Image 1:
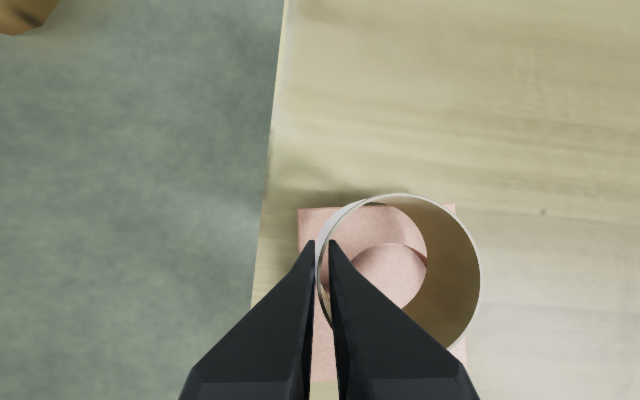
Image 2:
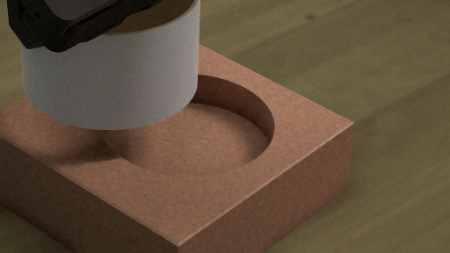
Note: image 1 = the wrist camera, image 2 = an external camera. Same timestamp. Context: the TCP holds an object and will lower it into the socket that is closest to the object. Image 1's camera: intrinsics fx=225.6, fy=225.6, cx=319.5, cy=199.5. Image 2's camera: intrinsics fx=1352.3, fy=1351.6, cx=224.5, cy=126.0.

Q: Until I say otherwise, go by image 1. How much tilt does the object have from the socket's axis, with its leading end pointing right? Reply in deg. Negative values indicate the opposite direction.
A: 0
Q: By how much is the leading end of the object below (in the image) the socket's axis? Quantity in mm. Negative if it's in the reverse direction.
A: -32
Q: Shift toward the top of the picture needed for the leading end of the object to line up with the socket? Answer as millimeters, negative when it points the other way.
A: -32
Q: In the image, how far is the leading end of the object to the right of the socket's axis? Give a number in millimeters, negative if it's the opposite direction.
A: -18
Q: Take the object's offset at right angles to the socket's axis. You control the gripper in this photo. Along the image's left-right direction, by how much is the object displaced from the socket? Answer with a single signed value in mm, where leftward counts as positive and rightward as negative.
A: +18 mm
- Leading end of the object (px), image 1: [372, 258]
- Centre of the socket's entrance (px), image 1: [390, 297]
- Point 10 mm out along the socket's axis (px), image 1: [396, 303]
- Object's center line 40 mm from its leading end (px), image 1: [395, 272]
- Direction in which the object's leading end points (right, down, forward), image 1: [-0.06, 0.08, 1.00]
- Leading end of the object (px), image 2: [110, 80]
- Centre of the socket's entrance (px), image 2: [187, 122]
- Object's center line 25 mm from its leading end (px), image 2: [110, 33]
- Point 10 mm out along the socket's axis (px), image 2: [187, 104]
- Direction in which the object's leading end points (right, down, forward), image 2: [-0.04, 0.82, 0.57]
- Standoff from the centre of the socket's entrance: 16 mm
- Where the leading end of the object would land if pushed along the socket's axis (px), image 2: [110, 108]
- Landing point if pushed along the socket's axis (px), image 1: [366, 254]
